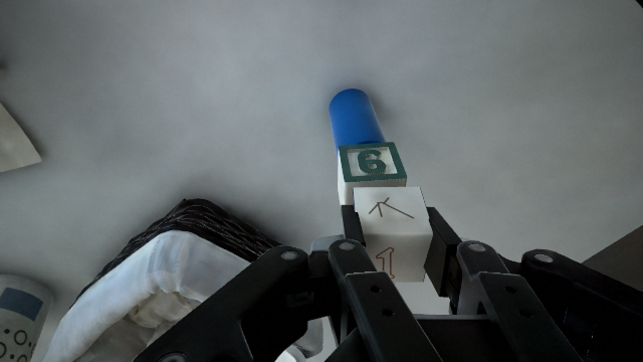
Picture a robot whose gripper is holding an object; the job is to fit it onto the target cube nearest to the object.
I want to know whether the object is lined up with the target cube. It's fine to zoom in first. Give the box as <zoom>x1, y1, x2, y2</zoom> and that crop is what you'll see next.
<zoom>310, 120, 460, 270</zoom>
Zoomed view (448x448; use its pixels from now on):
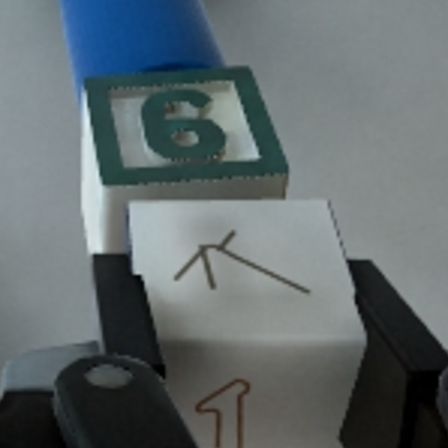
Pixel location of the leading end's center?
[217, 271]
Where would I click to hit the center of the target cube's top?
[191, 250]
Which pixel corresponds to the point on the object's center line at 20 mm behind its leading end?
[236, 363]
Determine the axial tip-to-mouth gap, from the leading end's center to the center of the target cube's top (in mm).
5.6
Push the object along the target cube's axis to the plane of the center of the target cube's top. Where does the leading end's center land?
[211, 246]
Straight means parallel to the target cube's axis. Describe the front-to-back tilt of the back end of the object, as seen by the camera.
Leaning toward the camera
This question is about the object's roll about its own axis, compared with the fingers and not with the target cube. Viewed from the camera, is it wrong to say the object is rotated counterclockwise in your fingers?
No
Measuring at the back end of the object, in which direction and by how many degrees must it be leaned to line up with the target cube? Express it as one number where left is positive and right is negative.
-3°
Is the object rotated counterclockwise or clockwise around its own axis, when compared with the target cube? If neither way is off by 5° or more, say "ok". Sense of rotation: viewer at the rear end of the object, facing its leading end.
ok
